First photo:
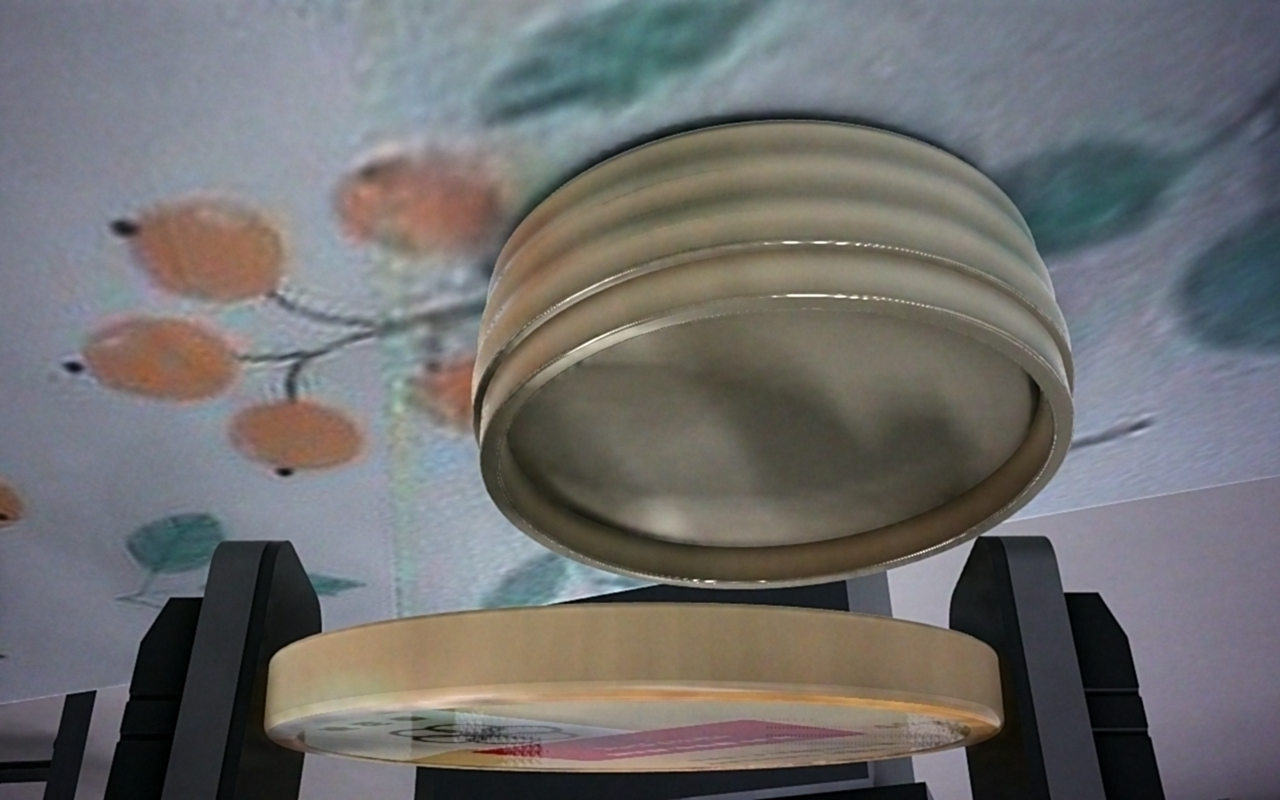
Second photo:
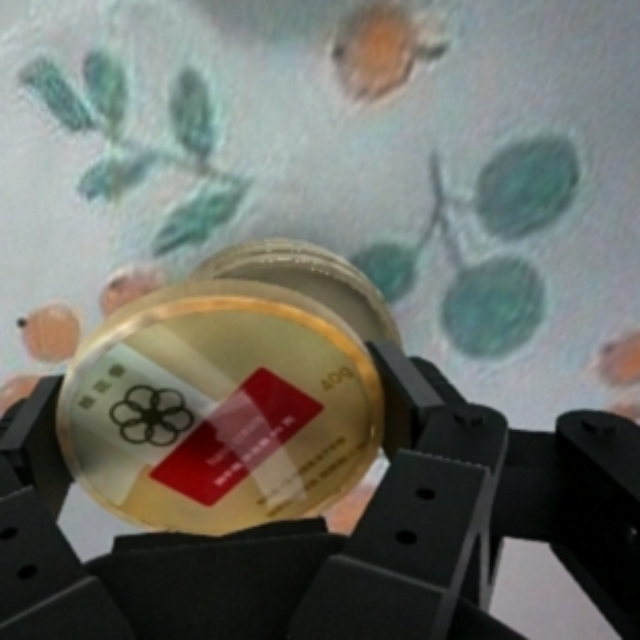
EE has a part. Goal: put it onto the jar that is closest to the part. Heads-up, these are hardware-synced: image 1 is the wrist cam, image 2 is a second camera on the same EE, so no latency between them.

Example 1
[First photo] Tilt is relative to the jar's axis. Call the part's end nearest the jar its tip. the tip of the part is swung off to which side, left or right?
right

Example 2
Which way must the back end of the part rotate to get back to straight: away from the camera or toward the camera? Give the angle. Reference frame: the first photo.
Toward the camera, 12°

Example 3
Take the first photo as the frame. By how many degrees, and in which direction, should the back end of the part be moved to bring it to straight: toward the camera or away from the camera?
12°, toward the camera

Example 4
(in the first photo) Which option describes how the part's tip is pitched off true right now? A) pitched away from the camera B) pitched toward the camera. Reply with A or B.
B

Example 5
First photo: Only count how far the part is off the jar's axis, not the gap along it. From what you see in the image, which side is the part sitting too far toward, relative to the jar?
The left

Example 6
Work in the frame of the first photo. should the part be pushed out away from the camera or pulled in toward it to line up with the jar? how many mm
pushed out away from the camera, 8.5 mm
